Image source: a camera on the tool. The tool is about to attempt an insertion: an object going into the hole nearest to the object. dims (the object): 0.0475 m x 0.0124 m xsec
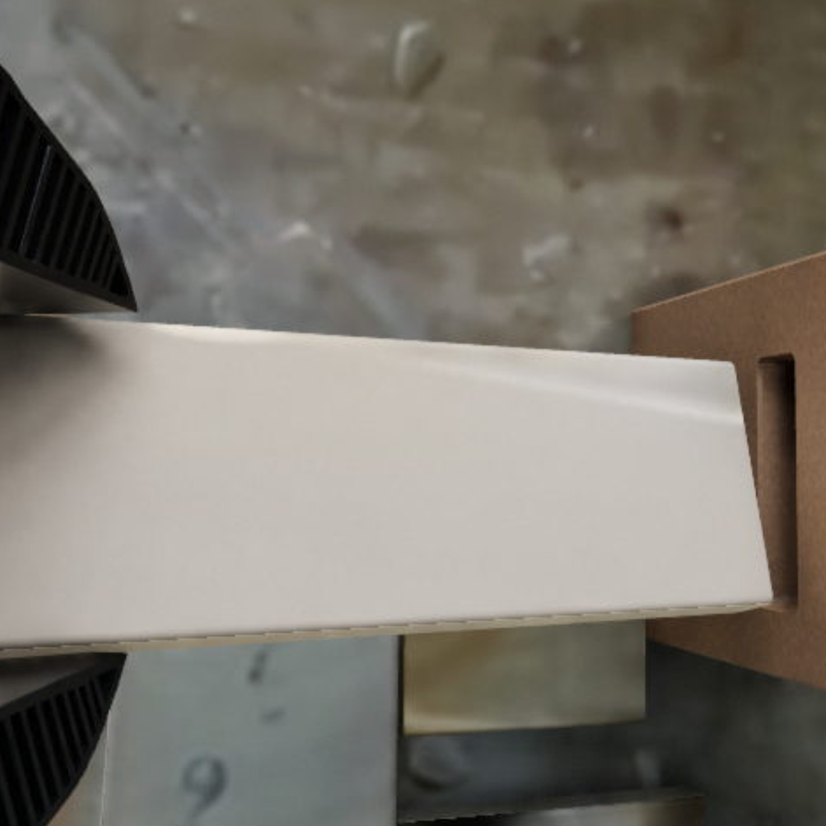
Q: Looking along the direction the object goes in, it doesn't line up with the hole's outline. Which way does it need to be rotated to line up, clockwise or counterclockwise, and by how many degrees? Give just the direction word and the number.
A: clockwise 14
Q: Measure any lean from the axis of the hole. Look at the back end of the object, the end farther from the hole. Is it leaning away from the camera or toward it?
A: Toward it
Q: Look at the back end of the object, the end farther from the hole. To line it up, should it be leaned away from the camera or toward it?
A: Away
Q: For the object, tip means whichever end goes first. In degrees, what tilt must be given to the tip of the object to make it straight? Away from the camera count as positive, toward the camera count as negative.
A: -11°
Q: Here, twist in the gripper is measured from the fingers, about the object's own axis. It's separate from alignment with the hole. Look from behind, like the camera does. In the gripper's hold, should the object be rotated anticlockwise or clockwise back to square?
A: It should be rotated clockwise by 15 degrees.
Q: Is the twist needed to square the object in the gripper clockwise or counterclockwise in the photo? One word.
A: clockwise
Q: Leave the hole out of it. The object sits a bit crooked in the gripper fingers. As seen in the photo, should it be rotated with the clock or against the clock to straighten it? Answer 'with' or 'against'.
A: with
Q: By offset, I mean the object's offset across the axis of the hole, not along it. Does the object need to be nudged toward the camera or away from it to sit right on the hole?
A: Toward it
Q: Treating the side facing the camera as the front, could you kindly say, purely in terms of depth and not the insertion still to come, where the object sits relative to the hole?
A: Behind it
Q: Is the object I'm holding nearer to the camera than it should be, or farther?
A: It's farther than it should be.
